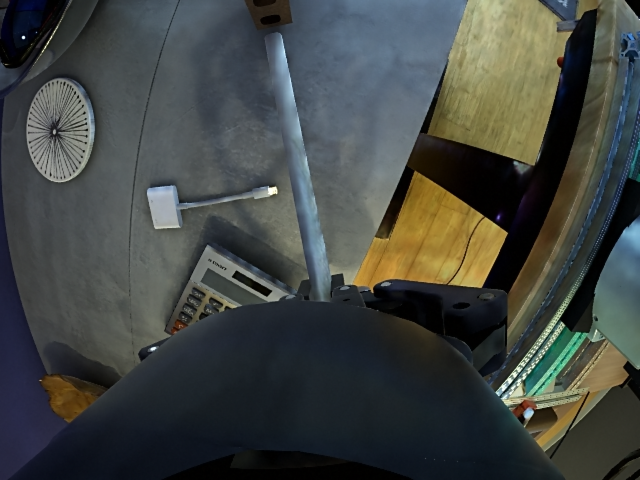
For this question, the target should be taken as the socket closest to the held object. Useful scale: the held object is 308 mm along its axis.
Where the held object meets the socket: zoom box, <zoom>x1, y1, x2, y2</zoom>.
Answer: <zoom>220, 0, 320, 100</zoom>
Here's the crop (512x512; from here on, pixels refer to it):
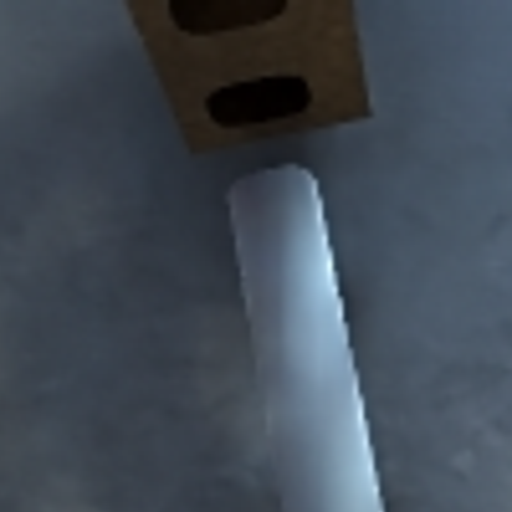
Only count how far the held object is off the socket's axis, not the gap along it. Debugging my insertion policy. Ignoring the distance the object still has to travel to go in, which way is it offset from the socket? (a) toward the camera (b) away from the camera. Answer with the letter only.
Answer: b
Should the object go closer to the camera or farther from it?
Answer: Closer
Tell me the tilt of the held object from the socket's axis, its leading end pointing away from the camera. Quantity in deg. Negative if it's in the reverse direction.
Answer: 9
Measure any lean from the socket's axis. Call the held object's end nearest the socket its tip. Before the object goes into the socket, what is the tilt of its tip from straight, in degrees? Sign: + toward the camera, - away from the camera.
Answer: -9°
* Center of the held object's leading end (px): x=271, y=185
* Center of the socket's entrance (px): x=258, y=101
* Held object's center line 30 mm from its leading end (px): x=308, y=376
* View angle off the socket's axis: 59°
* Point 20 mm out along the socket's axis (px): x=282, y=232
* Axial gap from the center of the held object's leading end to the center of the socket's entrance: 10.2 mm
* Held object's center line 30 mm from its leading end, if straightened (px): x=308, y=391
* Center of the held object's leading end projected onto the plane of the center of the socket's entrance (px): x=259, y=121
